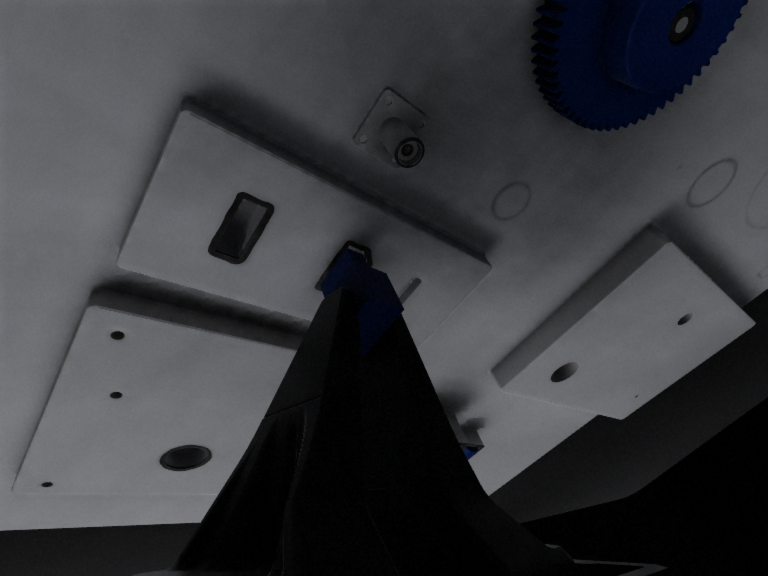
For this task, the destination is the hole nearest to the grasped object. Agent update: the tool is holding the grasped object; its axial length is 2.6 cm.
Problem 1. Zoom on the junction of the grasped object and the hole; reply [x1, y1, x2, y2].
[260, 200, 430, 370]
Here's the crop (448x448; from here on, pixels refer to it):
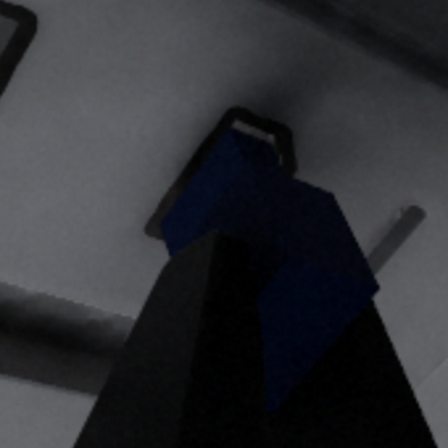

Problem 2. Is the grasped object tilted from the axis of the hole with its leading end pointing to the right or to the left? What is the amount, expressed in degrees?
1° left

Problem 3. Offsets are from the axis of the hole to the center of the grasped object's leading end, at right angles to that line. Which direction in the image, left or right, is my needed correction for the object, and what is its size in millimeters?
Right, 1 mm

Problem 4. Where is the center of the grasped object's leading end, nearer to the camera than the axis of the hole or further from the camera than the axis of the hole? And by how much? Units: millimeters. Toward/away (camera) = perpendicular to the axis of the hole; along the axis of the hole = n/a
4 mm nearer

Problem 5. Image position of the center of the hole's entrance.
(228, 187)

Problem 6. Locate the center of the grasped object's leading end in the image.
(221, 186)

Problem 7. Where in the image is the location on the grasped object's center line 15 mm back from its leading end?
(252, 268)

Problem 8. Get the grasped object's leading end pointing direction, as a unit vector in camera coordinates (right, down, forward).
[-0.31, -0.65, 0.70]

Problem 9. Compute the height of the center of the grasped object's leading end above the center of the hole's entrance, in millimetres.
4

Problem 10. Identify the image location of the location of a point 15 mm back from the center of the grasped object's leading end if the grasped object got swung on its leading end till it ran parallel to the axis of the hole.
(250, 267)

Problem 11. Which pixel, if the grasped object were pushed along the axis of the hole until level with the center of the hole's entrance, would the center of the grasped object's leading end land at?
(214, 167)
